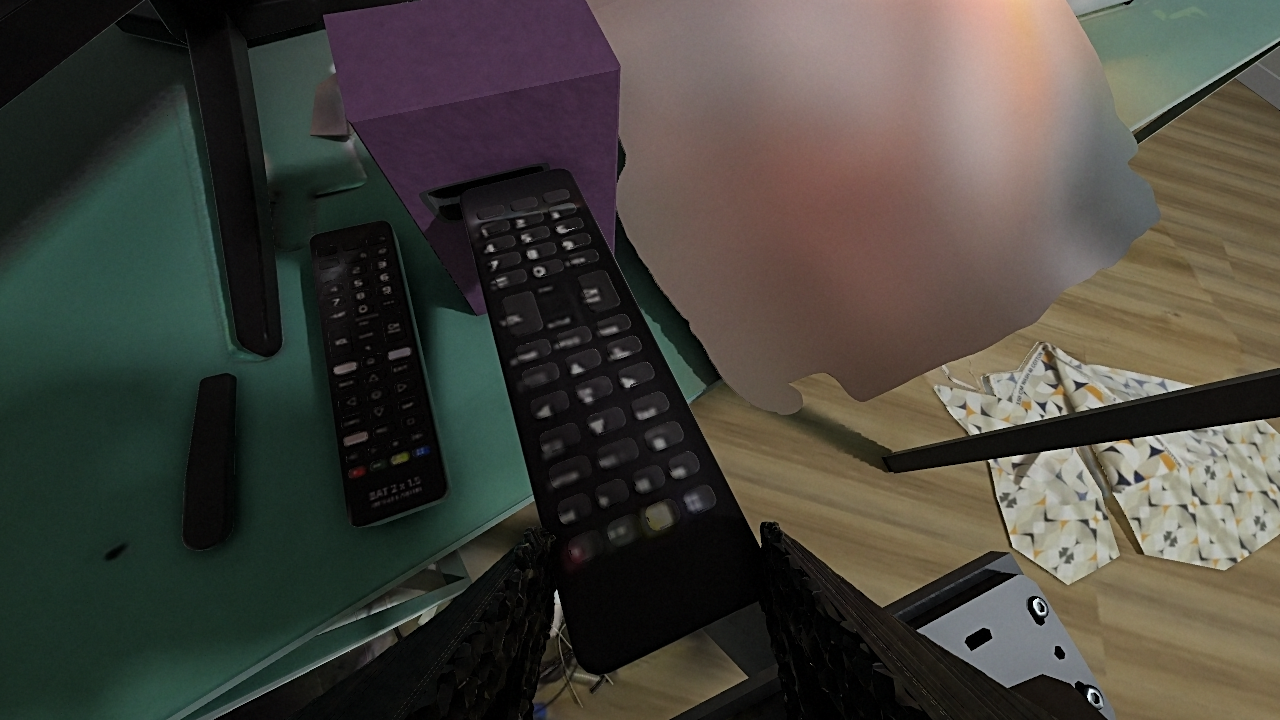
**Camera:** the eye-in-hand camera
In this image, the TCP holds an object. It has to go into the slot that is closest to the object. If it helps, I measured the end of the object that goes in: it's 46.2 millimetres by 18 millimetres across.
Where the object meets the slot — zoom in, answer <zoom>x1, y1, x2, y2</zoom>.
<zoom>150, 10, 740, 600</zoom>
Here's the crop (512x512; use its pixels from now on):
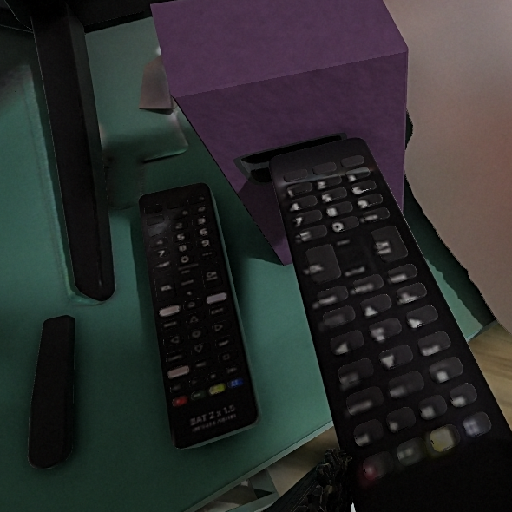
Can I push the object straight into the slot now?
No. Swing the object's rear end 12° further from the camera, pivoting on its leading end. Move the object 10.7 mm to the left. Then slide it straight in.
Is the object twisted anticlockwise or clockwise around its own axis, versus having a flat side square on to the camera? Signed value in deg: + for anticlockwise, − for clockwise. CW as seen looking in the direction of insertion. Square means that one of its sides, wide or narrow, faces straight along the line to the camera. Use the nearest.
-3
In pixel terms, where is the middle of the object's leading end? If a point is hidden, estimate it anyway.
[320, 159]
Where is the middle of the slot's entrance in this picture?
[296, 160]
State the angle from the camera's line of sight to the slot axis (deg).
47
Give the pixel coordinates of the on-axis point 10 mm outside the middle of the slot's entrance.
[302, 176]
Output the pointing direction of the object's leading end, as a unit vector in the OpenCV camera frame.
[-0.37, -0.79, 0.49]
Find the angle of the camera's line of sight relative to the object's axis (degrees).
35
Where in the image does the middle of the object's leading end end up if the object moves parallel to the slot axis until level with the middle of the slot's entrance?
[317, 153]
